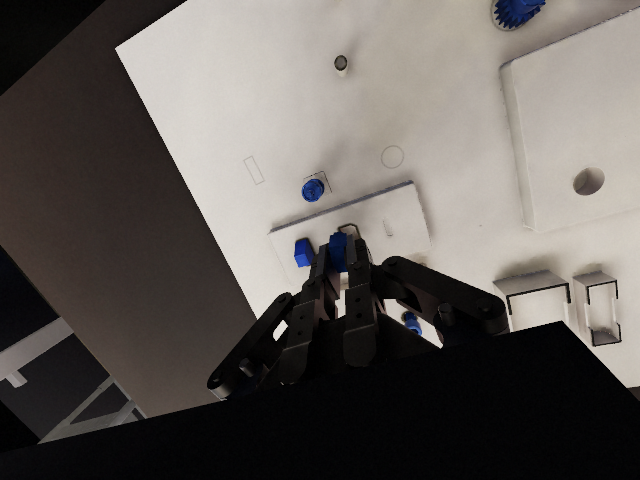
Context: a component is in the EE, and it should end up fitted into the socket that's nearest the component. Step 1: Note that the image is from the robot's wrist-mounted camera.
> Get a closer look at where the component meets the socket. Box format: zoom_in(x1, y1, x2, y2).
zoom_in(280, 180, 380, 280)
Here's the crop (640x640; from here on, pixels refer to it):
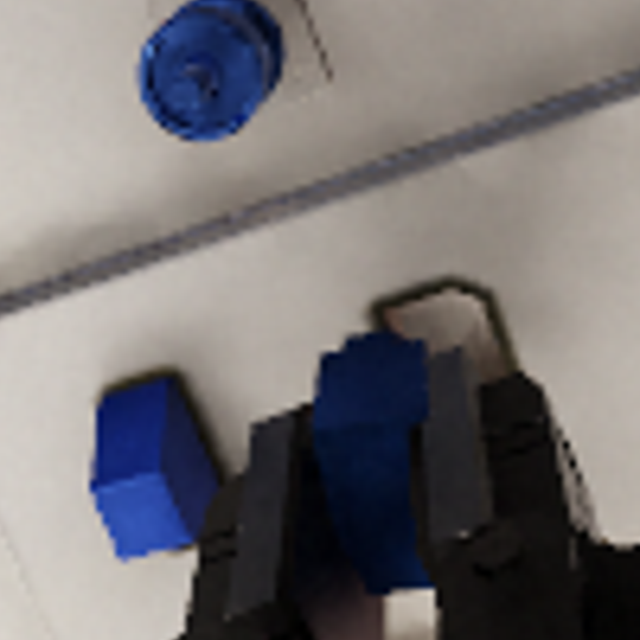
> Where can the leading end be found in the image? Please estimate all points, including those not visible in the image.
x=389, y=394
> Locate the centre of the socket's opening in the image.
x=455, y=372
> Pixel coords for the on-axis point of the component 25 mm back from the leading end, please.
x=388, y=506
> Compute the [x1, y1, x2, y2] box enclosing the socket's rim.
[383, 293, 520, 456]
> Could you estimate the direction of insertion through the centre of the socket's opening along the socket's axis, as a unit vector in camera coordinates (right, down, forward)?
[0.15, -0.35, 0.93]
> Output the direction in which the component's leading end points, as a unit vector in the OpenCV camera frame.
[0.07, -0.46, 0.89]
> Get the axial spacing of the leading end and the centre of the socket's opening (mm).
5.9 mm
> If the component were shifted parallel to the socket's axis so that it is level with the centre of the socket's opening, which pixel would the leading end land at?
x=393, y=377
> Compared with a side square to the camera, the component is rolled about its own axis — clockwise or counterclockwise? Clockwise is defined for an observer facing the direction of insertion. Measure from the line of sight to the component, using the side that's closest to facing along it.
Counterclockwise
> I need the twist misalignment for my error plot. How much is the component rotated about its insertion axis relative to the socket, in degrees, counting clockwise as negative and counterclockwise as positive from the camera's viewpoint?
-9.7°
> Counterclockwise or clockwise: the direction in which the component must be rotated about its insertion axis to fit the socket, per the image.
counterclockwise
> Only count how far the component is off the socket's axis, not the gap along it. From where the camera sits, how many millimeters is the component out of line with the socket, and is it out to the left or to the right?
7.2 mm, to the left
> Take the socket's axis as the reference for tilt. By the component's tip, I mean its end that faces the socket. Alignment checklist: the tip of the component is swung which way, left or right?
left
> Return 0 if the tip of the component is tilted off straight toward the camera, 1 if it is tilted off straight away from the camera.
0
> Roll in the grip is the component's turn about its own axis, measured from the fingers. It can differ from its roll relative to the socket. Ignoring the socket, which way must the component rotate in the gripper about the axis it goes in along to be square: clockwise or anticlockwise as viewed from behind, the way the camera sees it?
anticlockwise
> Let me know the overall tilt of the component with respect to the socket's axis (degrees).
8.0°
